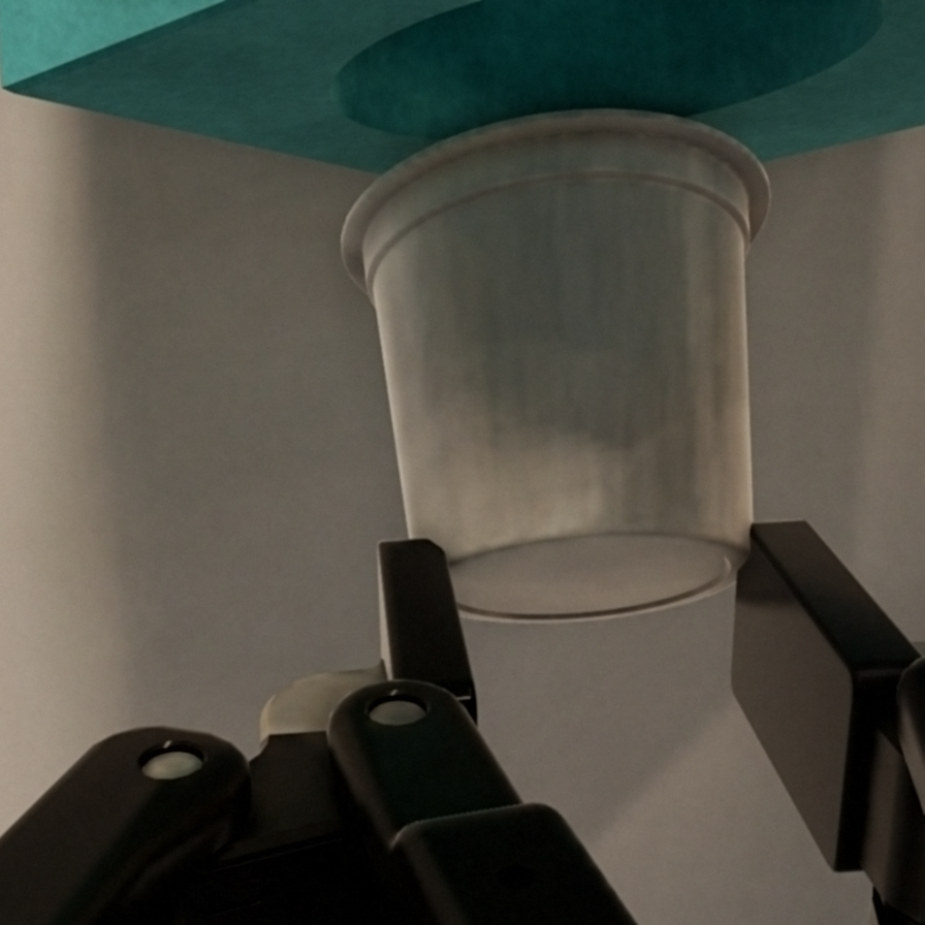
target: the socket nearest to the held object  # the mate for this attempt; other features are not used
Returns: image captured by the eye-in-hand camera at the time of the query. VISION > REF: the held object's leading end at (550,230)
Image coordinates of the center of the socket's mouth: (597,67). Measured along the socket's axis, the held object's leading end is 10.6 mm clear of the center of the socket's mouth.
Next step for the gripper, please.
Tilt the held object's tail end 18.3° further from the camera, pivoting on its leading end. Shift the held object 6.2 mm to the right and 27.6 mm nearer to the camera. Then slide it straight in.

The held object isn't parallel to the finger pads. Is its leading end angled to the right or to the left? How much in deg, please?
Right, 0.6°

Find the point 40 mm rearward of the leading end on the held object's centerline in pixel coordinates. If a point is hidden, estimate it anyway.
(579,549)

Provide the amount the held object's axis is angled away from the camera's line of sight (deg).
61.6°

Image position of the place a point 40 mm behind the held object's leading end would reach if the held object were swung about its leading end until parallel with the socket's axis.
(575,563)

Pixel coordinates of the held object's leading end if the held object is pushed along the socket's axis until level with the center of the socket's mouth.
(544,141)
